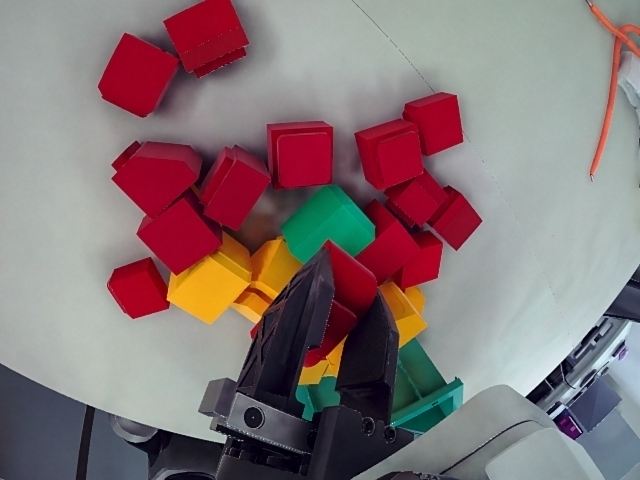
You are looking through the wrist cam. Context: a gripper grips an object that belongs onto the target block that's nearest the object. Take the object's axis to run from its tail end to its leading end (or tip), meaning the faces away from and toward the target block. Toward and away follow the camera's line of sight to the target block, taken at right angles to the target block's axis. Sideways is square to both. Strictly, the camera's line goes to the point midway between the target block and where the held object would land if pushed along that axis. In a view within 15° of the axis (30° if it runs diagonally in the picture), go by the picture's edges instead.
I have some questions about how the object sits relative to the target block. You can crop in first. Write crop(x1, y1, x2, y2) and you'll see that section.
crop(130, 180, 410, 460)
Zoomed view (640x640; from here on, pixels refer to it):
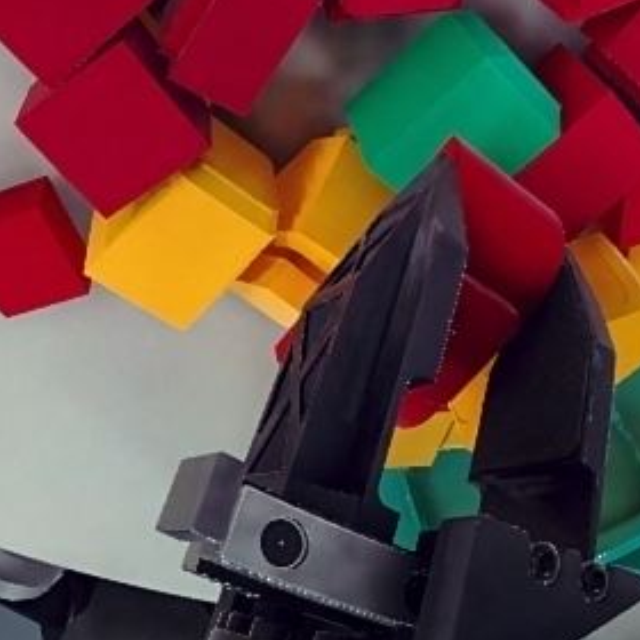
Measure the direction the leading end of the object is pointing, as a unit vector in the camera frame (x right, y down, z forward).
[-0.22, -0.31, 0.93]
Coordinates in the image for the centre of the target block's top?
(468, 147)
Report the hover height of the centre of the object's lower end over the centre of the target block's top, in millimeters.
22.3
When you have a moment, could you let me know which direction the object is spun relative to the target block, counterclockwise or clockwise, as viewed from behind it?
Counterclockwise
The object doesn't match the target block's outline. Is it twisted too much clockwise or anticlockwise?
anticlockwise
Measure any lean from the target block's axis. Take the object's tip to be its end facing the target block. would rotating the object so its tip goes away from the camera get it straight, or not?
no
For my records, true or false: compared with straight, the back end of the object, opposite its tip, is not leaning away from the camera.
True
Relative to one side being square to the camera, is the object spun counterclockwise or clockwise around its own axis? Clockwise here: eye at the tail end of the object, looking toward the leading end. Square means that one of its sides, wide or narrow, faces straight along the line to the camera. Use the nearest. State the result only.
counterclockwise
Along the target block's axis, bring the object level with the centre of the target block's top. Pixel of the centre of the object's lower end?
(391, 223)
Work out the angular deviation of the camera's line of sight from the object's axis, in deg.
31
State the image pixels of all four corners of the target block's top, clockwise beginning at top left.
(366, 164), (490, 51), (563, 131), (449, 231)
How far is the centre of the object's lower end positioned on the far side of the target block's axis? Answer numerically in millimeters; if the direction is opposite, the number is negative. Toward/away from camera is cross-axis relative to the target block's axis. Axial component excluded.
10.4
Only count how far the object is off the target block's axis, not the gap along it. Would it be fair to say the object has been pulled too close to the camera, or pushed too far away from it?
pushed
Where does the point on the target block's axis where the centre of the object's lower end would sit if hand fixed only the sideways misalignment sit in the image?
(501, 200)
